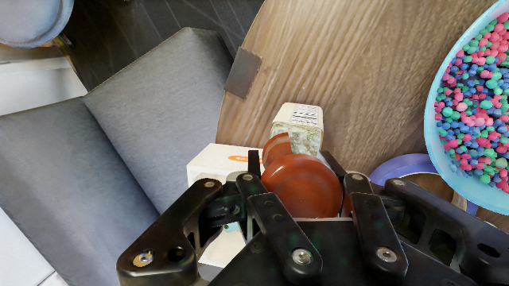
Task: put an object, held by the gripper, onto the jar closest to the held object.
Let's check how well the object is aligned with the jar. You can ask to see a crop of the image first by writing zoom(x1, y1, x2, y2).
zoom(220, 90, 380, 250)
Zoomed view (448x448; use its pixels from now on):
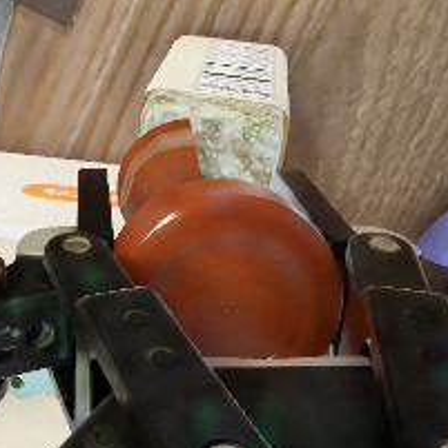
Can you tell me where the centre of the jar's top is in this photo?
(193, 210)
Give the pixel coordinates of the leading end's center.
(212, 283)
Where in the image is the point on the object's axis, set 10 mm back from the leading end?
(223, 305)
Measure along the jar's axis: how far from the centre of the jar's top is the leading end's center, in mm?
36.3 mm
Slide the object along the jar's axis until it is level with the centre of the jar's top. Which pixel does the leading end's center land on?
(224, 203)
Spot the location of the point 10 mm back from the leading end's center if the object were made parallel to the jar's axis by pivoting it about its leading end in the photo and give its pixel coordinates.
(208, 311)
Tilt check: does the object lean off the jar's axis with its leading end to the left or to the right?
Left
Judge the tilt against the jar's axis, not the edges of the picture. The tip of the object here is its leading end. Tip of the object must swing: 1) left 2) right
2
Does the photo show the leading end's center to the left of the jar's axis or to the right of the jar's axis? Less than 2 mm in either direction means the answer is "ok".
Right
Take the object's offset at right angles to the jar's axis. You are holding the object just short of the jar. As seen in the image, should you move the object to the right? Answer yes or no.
No
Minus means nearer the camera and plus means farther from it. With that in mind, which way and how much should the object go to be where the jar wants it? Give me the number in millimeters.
+3.7 mm
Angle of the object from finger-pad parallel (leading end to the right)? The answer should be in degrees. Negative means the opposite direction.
0
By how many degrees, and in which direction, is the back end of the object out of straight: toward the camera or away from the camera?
11°, toward the camera
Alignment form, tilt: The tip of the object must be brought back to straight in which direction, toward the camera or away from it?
The tip must be brought back 11° toward the camera.
